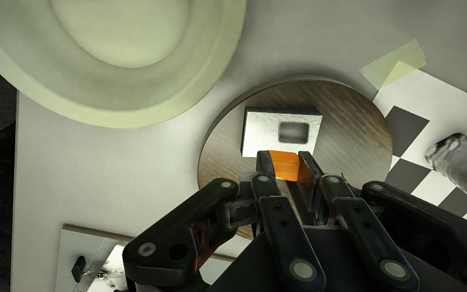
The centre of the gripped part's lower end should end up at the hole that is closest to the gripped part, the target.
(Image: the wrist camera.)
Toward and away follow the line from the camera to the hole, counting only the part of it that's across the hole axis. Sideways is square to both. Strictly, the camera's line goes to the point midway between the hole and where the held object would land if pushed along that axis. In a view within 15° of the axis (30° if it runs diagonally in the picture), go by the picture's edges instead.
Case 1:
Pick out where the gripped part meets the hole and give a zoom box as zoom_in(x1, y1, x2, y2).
zoom_in(210, 90, 320, 200)
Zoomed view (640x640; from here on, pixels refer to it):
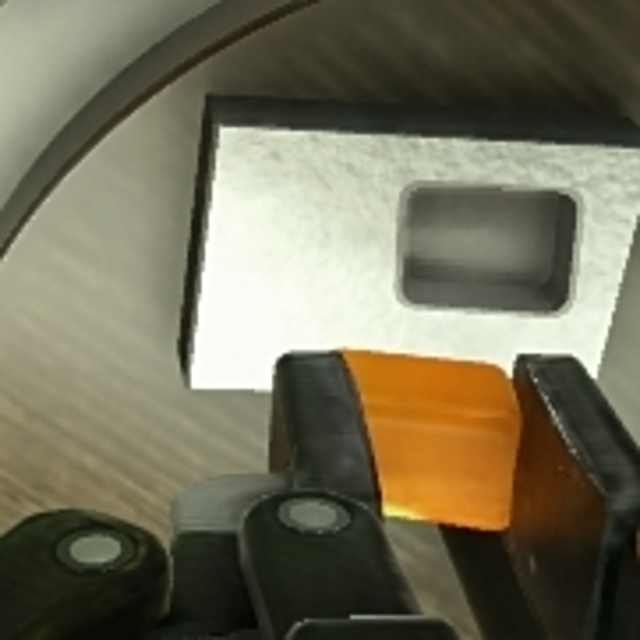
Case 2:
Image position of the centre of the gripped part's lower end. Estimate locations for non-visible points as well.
x=412, y=407
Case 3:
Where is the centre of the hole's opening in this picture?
x=488, y=251
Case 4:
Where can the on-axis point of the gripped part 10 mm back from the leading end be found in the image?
x=417, y=458
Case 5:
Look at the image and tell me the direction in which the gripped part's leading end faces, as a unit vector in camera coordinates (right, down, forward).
[0.09, -0.52, 0.85]
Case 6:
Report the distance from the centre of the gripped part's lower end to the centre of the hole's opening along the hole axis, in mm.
27.6 mm
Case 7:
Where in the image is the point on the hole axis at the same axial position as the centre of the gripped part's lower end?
x=554, y=357
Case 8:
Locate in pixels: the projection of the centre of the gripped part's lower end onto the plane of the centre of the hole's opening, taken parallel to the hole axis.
x=364, y=295
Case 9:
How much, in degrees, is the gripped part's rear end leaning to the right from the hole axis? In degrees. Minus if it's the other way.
-9
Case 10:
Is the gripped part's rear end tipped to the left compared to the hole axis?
yes
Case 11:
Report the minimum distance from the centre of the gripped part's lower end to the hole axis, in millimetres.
16.8 mm
